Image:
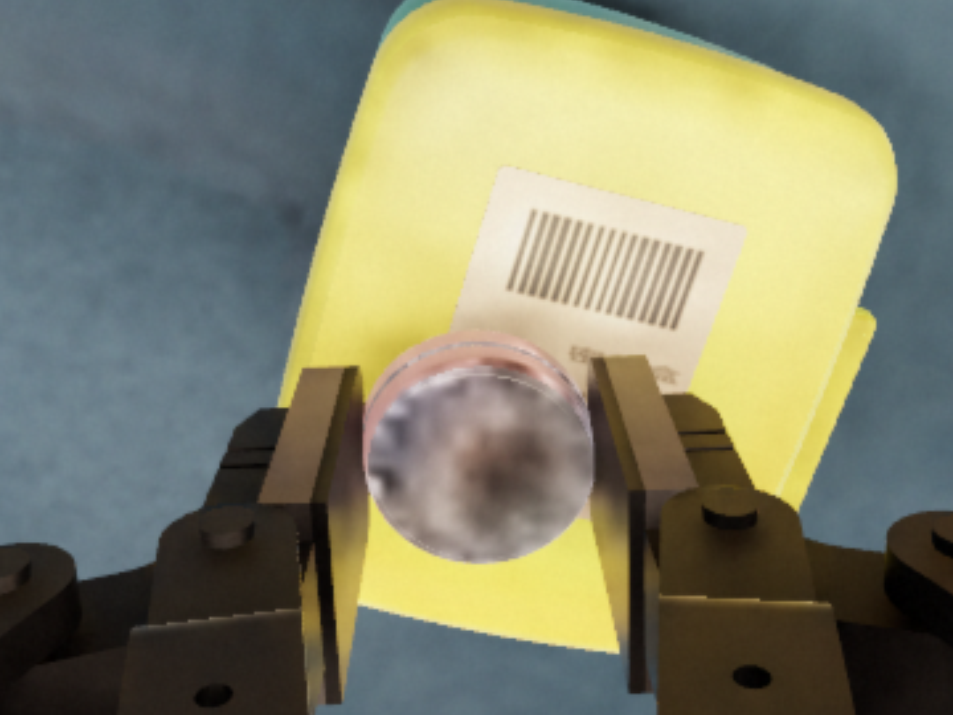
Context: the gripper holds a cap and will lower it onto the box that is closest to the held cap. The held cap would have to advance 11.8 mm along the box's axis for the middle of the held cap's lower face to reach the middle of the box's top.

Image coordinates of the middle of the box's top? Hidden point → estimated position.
[572, 381]

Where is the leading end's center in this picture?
[475, 433]

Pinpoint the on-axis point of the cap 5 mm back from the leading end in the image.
[476, 453]

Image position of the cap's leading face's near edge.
[450, 331]

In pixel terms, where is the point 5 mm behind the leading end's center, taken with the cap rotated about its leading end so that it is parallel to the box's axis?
[479, 454]

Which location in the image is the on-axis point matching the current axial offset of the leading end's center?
[586, 425]

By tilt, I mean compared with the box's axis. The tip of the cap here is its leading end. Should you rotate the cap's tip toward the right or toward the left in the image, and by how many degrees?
Toward the left, 4°

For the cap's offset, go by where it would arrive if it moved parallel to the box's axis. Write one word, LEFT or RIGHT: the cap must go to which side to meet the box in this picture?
RIGHT
